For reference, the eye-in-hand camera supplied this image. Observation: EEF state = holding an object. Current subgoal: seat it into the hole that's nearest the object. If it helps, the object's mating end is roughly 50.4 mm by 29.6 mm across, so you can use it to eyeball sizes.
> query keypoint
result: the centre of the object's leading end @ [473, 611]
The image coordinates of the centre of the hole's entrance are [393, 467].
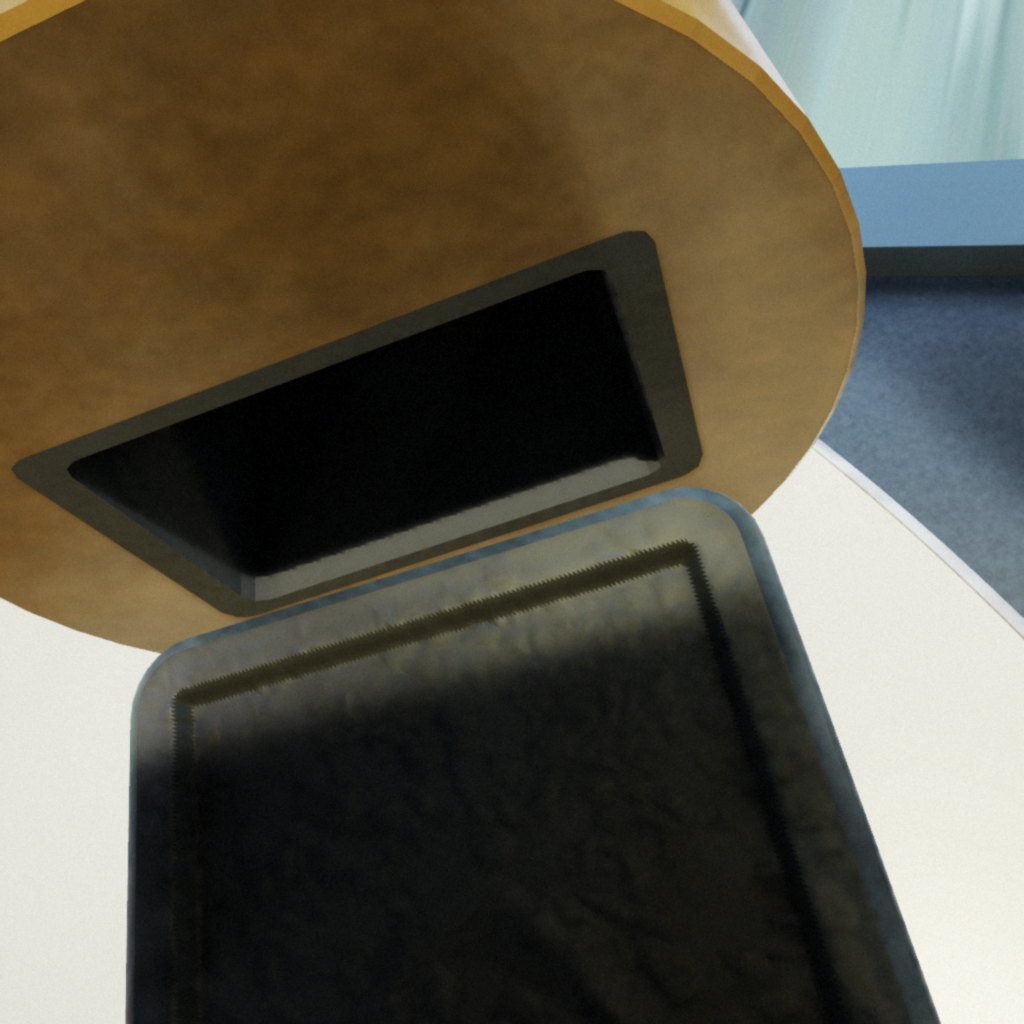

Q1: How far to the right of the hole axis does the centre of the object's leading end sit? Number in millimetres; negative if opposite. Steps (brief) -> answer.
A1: Leading end at [473, 611], hole at [393, 467]
Gap along the axis ≈ 17.6 mm
Pushed straight in, it lands at [449, 459]
Its miss has a component of 55.8 px to the right
Scale that way ≈ 9.88 px/mm
Offset = 55.8 / 9.88 = 5.6 mm
Final answer: 5.6
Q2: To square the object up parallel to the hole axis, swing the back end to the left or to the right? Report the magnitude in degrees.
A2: Left, 1°
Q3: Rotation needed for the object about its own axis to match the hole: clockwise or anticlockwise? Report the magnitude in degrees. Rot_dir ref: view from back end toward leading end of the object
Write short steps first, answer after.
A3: Across its leading end, its midline runs from [248, 679] to [727, 535]
Matched to the hole, that would run from [246, 679] to [727, 536]
So it's rolled about 1° anticlockwise
Final answer: Clockwise, 1°
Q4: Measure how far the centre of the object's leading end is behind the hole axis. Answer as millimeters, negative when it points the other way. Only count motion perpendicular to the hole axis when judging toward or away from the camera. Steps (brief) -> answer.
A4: Leading end at [473, 611], hole at [393, 467]
Gap along the axis ≈ 17.6 mm
Pushed straight in, it lands at [449, 459]
Its miss has a component of 1.1 px toward the viewer
Scale that way ≈ 6.04 px/mm
Offset = 1.1 / 6.04 = 0.2 mm
Final answer: -0.2
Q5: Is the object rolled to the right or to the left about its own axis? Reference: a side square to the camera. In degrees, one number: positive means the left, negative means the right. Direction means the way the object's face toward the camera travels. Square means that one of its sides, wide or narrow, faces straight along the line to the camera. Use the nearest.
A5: 16
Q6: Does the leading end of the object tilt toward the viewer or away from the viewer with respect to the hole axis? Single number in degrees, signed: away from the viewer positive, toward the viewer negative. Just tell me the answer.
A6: -7
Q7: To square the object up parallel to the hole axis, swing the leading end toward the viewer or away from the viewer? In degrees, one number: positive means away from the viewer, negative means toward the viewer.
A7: 7
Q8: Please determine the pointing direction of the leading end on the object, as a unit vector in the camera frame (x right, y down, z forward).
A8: [-0.19, -0.87, 0.45]
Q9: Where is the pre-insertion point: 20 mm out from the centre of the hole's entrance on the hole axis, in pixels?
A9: [414, 646]
